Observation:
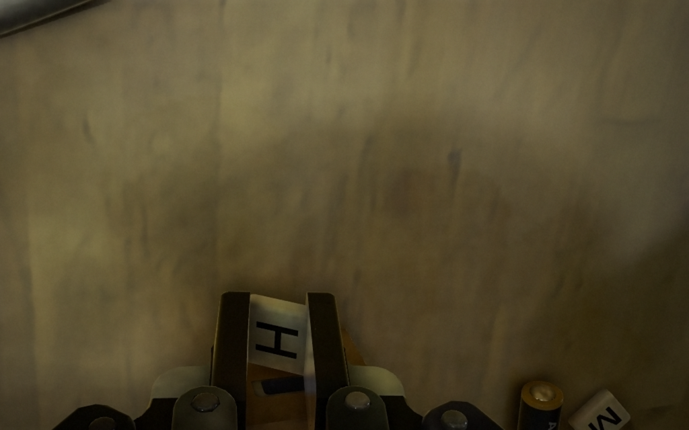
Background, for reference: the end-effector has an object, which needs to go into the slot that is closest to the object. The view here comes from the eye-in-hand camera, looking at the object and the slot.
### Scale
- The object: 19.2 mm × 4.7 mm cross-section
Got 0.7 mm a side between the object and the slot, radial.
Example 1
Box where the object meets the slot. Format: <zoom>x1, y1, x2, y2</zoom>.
<zoom>180, 210, 400, 430</zoom>
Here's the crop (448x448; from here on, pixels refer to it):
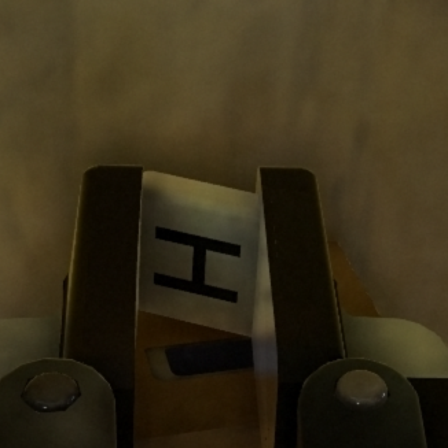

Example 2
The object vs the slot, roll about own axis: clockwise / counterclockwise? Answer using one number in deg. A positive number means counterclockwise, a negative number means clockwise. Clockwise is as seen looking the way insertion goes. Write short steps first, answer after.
Across its leading end, its midline runs from (129, 299) to (268, 332)
Matched to the slot, that would run from (125, 325) to (269, 307)
So it's rolled about 32° clockwise
So: -32

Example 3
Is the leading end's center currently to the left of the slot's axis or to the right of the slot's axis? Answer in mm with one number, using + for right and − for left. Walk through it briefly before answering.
Leading end at (198, 316), slot at (245, 353)
Gap along the axis ≈ 5.5 mm
Pushed straight in, it lands at (196, 351)
Its miss has a component of 48.8 px left
Scale that way ≈ 7.63 px/mm
Offset = 48.8 / 7.63 = 6.4 mm
So: -6.4

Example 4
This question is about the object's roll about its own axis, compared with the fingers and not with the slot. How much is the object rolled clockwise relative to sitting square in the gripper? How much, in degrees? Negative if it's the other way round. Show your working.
Across its leading end, its midline runs from (129, 299) to (268, 332)
Square in the fingers, that would run from (124, 315) to (271, 316)
So it's rolled about 21° clockwise
So: 21

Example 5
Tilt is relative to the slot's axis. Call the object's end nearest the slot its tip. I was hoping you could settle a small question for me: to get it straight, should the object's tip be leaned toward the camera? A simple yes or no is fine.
Yes

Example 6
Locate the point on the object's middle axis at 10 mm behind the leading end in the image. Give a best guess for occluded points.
(201, 252)

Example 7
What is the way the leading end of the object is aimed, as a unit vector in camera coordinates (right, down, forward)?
[-0.09, 0.90, 0.43]

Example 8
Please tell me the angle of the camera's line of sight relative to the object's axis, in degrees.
52

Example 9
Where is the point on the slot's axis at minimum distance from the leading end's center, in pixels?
(247, 318)

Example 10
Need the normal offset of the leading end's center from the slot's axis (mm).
6.4
